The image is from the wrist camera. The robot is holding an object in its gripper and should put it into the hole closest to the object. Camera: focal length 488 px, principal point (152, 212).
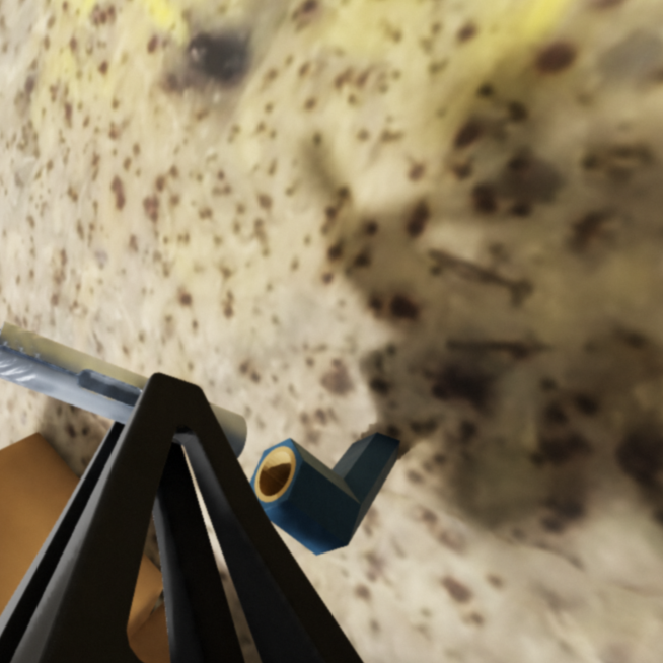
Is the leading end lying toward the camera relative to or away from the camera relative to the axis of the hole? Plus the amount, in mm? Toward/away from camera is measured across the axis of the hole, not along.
Toward, 6.4 mm
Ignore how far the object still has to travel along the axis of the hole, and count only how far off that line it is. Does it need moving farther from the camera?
Yes.
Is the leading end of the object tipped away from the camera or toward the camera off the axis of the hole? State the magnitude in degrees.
Away, 3 degrees
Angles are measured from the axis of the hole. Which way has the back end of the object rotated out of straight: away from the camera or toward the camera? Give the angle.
Toward the camera, 3°
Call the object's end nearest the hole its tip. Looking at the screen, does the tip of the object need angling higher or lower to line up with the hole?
Lower
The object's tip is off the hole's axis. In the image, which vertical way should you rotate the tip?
Down
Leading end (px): (234, 438)
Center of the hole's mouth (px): (274, 473)
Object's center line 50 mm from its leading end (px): (67, 374)
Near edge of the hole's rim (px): (286, 482)
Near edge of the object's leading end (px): (244, 445)
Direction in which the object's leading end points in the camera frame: [0.88, 0.42, 0.22]
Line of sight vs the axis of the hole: 56 degrees
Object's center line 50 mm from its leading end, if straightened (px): (91, 328)
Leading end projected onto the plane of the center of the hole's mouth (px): (287, 479)
